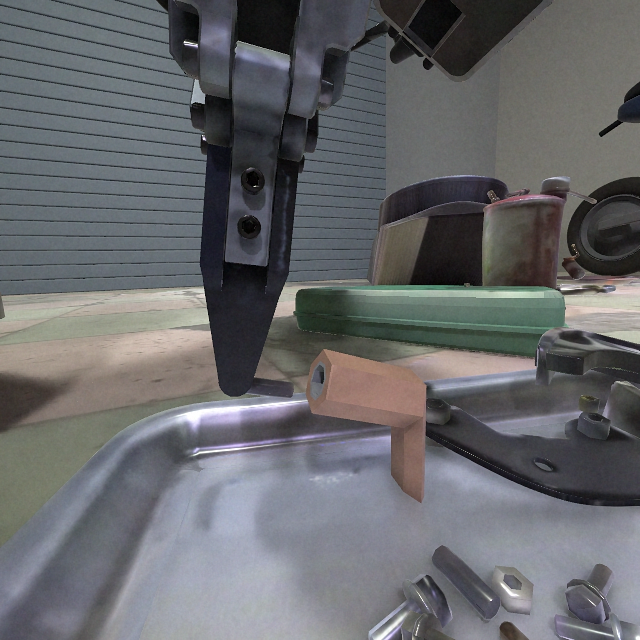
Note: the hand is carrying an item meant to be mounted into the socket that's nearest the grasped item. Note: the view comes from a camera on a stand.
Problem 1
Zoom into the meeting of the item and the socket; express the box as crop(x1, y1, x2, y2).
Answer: crop(210, 330, 340, 460)
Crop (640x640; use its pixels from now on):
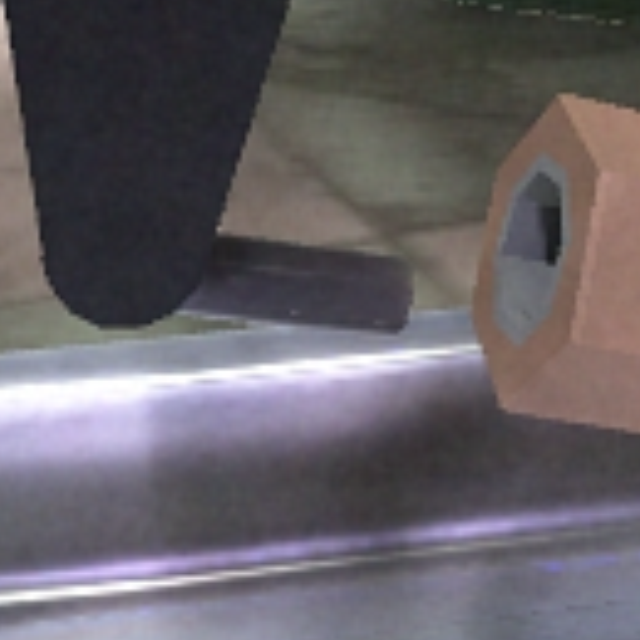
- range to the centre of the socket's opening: 10.0 cm
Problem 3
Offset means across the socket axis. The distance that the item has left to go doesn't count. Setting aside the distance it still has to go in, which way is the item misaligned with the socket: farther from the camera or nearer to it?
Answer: Farther
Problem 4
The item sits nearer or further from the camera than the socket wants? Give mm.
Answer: Further, 1.7 mm.
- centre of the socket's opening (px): (530, 247)
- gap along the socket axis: 7.1 mm
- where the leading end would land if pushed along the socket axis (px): (506, 317)
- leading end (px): (401, 298)
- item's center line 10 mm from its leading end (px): (243, 278)
